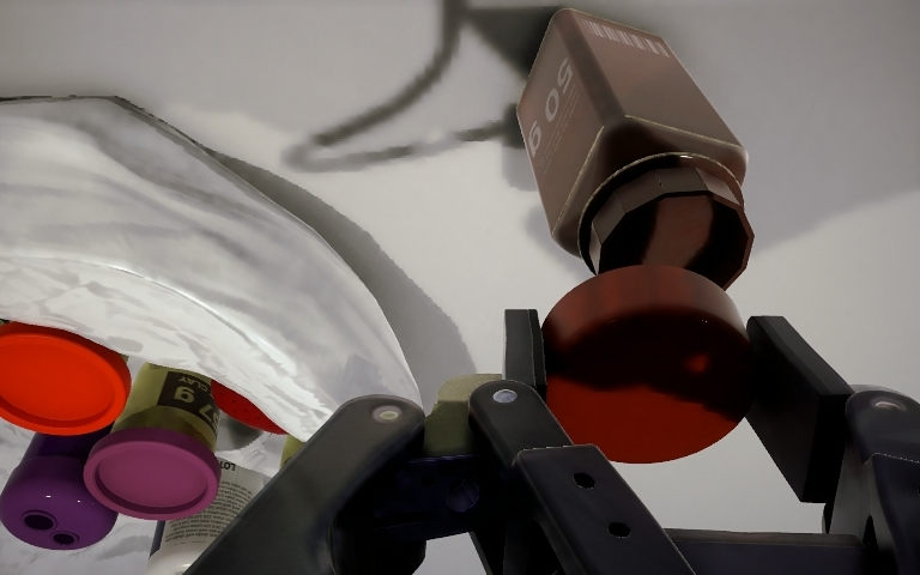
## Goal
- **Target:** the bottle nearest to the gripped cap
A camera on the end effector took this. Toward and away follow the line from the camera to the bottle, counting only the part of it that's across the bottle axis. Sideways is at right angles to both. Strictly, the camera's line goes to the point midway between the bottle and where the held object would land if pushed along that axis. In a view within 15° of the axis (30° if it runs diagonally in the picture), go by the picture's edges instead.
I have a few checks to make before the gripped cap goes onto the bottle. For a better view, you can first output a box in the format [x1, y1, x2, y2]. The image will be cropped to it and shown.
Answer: [410, 20, 900, 510]
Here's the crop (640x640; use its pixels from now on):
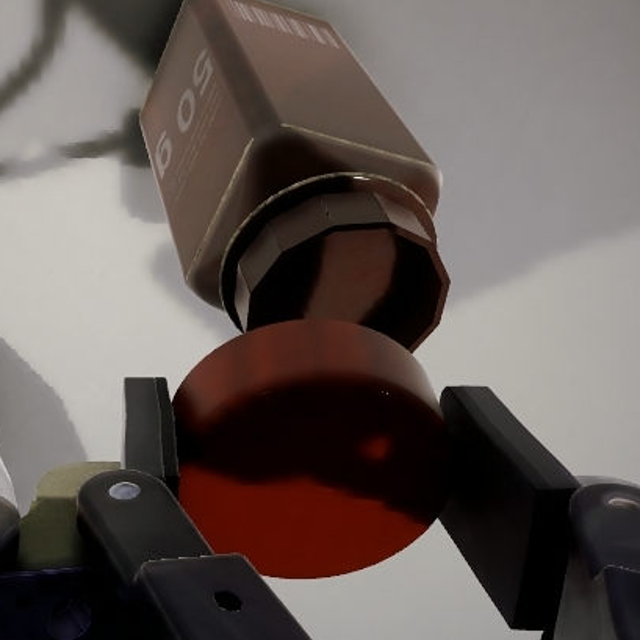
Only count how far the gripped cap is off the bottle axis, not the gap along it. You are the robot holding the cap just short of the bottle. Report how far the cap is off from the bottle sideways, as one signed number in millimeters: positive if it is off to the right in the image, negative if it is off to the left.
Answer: -15 mm
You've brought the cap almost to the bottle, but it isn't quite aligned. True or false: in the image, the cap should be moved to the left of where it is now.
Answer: False
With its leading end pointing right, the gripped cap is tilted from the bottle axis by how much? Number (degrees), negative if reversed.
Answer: 4.3
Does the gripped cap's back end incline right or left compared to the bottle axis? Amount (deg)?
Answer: 4.3 degrees left
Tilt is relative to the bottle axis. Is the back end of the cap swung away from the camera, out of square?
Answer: No
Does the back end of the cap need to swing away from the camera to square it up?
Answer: Yes
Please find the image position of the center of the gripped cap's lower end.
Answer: (298, 427)
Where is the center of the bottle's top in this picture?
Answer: (347, 309)
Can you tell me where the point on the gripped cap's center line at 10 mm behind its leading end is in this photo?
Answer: (307, 468)
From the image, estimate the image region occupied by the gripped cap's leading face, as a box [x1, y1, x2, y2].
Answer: [165, 317, 434, 522]
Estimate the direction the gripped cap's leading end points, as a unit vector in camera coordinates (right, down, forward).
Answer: [0.05, -0.57, 0.82]
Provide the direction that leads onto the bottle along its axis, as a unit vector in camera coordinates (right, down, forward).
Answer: [-0.07, -0.63, 0.77]
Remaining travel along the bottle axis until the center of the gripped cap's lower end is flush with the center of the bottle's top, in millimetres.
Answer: 26 mm
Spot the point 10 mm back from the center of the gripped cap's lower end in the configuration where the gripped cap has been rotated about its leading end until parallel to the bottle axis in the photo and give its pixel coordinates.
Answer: (314, 471)
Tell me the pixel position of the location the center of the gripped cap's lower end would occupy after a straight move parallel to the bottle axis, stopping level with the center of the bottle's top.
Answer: (263, 330)
